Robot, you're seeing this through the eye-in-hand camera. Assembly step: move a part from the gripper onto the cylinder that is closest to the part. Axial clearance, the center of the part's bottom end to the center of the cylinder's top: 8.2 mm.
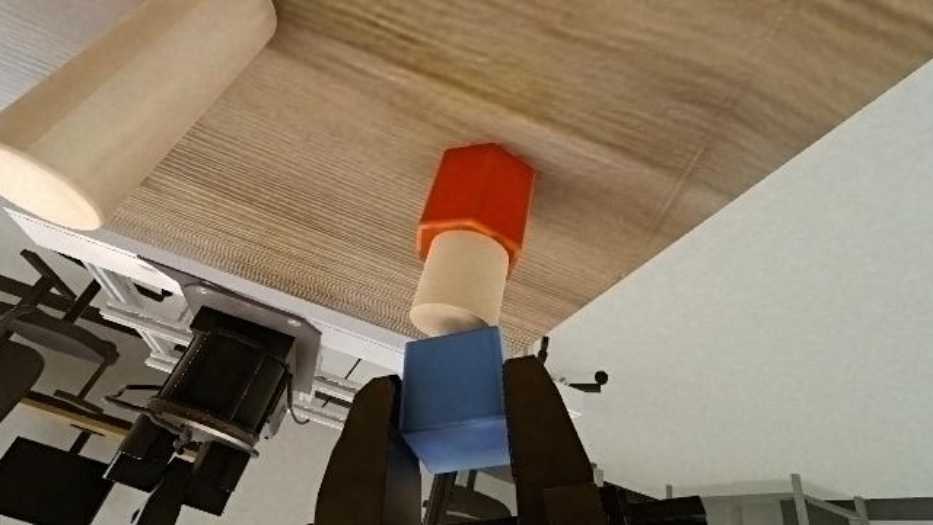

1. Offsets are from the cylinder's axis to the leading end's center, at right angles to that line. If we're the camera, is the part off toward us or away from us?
away from us
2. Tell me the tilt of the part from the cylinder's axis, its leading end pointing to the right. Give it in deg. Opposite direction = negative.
-13
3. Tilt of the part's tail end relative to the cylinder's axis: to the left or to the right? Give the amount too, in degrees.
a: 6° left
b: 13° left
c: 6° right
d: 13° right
d
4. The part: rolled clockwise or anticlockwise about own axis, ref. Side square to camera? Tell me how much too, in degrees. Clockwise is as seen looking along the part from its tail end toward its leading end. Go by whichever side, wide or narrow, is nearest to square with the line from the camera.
14° anticlockwise
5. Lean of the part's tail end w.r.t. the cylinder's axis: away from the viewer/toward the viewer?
toward
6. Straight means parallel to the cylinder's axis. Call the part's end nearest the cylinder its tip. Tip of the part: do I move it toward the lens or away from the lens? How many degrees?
Toward the lens, 15°
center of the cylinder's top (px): (451, 327)
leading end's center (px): (462, 358)
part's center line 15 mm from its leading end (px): (464, 401)
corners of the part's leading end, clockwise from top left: (403, 341), (498, 323), (516, 373), (431, 388)
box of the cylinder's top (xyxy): [409, 304, 495, 347]
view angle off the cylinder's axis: 66°
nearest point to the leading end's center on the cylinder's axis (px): (445, 350)
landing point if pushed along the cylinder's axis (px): (467, 335)
